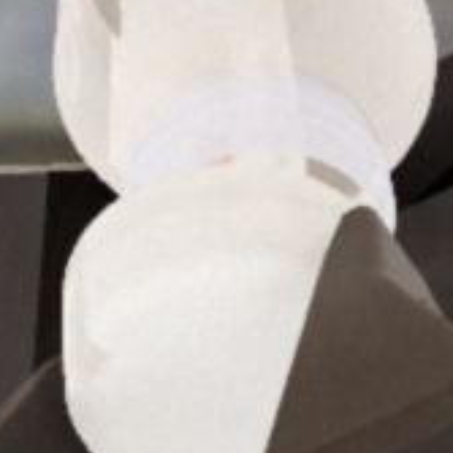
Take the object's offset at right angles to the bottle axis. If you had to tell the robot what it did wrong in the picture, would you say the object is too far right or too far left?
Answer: I'd say it's too far left.
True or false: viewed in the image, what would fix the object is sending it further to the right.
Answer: True
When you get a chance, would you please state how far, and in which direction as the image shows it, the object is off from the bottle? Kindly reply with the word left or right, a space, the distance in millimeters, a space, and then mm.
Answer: left 4.4 mm
